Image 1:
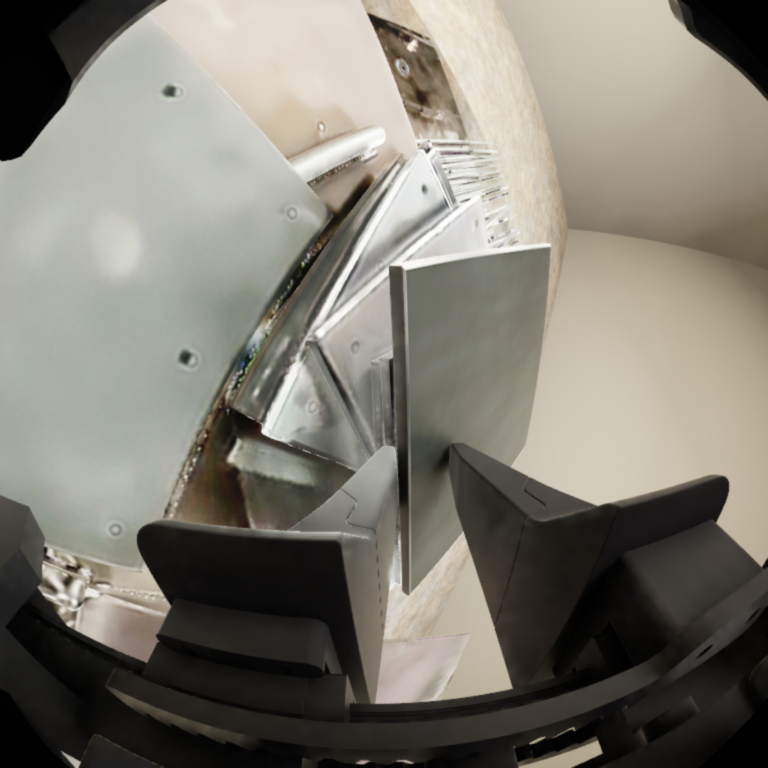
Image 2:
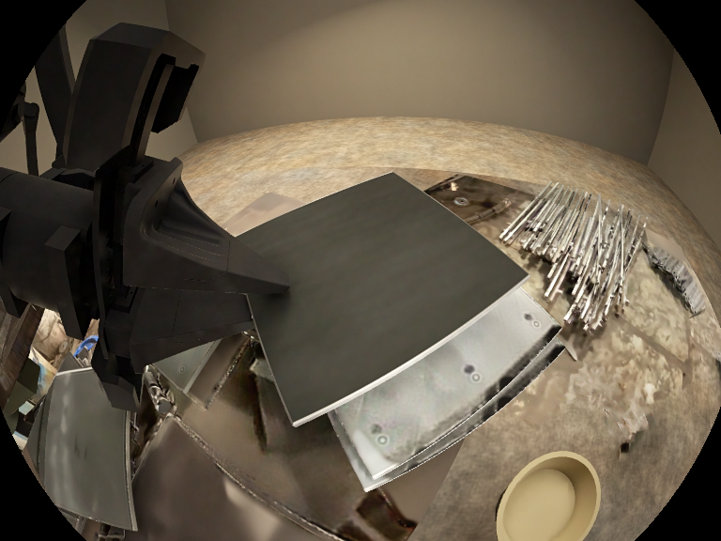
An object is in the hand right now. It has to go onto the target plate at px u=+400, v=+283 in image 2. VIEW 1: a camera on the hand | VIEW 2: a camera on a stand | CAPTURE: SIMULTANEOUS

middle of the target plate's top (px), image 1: (467, 405)
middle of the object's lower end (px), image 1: (490, 401)
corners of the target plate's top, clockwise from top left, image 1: (387, 359), (510, 287), (500, 423), (400, 555)
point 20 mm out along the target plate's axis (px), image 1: (506, 415)
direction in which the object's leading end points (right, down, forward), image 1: [-0.76, -0.26, 0.59]
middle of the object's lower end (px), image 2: (361, 257)
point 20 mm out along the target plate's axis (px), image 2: (402, 257)
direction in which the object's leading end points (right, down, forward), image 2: [0.11, 0.66, 0.74]
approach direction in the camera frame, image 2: [0.06, 0.70, 0.71]
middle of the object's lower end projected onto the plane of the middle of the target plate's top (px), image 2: (362, 278)
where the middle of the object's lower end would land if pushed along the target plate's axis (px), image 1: (454, 392)
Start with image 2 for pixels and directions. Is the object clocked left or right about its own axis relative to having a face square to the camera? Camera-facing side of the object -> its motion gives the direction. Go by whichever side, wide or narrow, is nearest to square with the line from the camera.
right
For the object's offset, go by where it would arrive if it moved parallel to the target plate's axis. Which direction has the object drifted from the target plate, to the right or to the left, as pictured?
It has drifted to the left.
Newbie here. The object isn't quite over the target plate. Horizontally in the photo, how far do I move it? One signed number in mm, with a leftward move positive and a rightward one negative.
-21 mm
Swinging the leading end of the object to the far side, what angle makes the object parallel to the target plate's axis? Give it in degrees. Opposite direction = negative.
-3.0
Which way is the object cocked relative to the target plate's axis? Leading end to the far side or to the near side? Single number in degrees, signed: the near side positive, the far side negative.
-3.0
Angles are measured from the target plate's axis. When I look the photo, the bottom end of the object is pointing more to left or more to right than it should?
right
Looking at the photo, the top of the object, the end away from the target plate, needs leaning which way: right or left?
right
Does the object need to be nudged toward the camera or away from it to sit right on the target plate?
Toward it
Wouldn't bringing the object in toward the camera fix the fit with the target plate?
Yes
